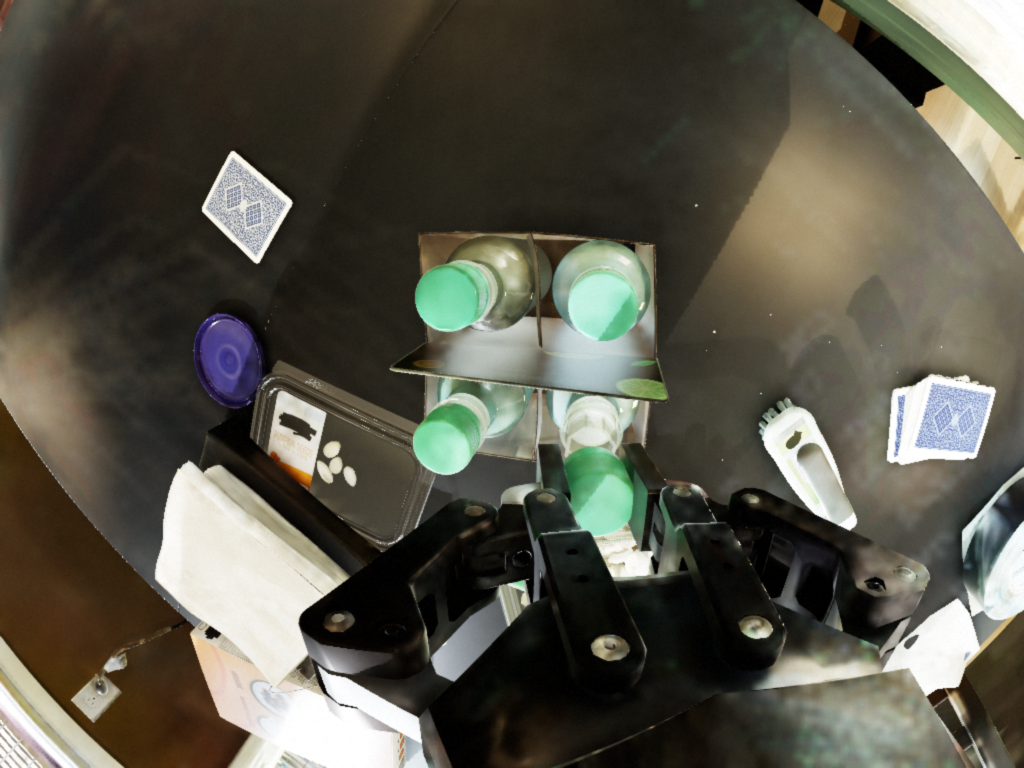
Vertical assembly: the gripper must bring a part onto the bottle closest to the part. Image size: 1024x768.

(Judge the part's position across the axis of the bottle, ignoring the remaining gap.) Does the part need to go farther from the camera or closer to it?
Closer to the camera, by 3.2 mm.

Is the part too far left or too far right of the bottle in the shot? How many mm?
Right, 0.7 mm

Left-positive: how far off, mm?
-0.7 mm

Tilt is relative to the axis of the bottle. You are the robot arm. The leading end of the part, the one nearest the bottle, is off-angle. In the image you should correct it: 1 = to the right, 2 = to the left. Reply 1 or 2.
1

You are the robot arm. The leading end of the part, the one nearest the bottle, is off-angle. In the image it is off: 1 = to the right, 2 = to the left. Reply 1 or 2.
2

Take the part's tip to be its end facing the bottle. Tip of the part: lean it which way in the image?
Right
